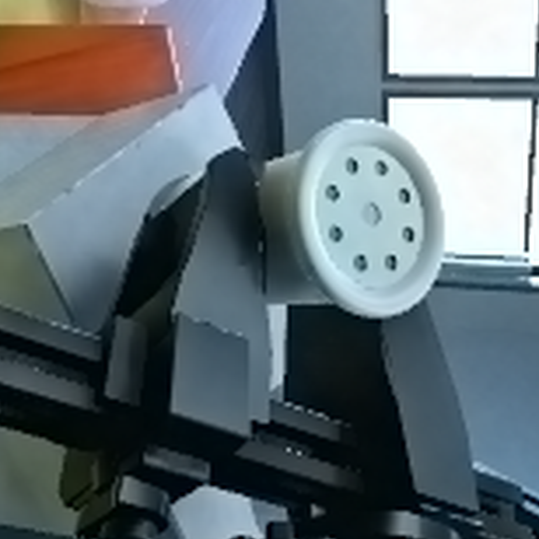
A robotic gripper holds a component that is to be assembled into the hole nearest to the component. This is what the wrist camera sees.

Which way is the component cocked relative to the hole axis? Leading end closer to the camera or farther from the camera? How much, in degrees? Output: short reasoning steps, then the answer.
If it were straight, the component would be seen about 49° from end-on
It's seen about 30° from end-on
Its tail end leans 49 - 30 = 19° closer to the camera, so its leading end points farther from the camera
So: Farther, 19 degrees

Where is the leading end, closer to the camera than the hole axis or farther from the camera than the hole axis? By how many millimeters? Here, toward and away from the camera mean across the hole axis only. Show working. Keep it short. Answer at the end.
Leading end at [220, 243], hole at [197, 256]
Gap along the axis ≈ 7.3 mm
Pushed straight in, it lands at [194, 247]
Its miss has a component of 1.6 px closer to the camera
Scale that way ≈ 3.26 px/mm
Offset = 1.6 / 3.26 = 0.5 mm
So: Closer, 0.5 mm
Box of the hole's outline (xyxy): [137, 175, 247, 343]
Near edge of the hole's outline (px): [138, 265]
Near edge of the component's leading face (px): [154, 253]
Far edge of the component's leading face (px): [280, 234]
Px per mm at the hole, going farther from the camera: 3.3
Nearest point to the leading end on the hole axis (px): [223, 253]
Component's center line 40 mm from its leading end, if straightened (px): [391, 217]
